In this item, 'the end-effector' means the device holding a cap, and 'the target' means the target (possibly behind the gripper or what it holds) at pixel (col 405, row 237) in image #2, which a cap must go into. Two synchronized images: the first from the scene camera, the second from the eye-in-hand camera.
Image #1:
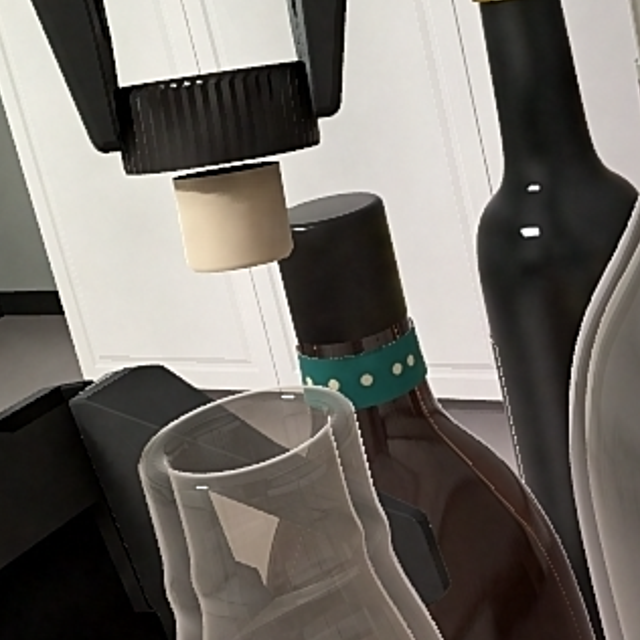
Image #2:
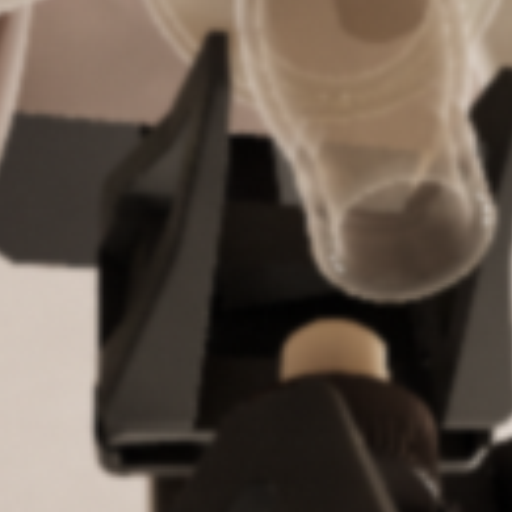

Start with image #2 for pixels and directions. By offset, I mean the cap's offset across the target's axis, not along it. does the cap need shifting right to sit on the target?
yes
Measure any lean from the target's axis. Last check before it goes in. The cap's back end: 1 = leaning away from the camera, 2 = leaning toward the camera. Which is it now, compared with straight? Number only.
2
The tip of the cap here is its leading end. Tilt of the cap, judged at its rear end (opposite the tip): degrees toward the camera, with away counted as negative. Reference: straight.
2°
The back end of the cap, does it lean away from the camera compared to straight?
No
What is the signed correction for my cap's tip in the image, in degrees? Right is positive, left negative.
-7°
